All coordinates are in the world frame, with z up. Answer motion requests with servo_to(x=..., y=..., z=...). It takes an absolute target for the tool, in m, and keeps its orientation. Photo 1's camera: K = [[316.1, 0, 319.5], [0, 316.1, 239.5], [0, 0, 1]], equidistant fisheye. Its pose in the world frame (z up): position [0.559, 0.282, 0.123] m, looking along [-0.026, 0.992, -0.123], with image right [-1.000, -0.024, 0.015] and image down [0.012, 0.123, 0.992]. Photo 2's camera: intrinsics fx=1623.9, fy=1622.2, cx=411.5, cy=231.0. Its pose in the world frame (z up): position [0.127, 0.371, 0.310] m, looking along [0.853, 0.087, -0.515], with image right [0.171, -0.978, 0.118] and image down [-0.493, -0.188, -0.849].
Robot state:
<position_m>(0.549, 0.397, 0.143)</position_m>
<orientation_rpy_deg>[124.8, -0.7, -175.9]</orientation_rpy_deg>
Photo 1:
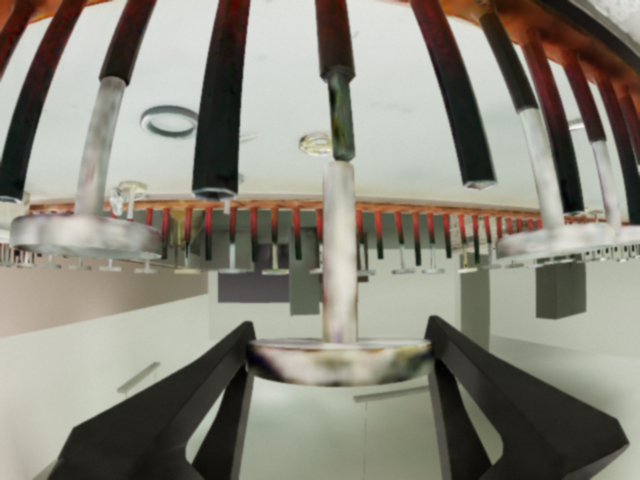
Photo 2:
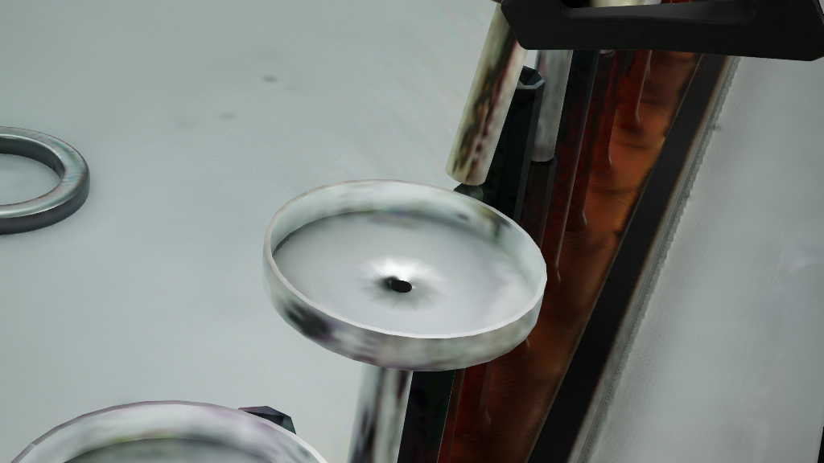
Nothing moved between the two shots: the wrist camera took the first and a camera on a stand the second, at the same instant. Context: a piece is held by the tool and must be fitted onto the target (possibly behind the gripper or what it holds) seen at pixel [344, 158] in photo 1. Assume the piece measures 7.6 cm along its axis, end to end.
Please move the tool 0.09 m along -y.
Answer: servo_to(x=0.549, y=0.307, z=0.143)

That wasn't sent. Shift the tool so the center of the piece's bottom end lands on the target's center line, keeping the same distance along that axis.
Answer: servo_to(x=0.547, y=0.395, z=0.143)
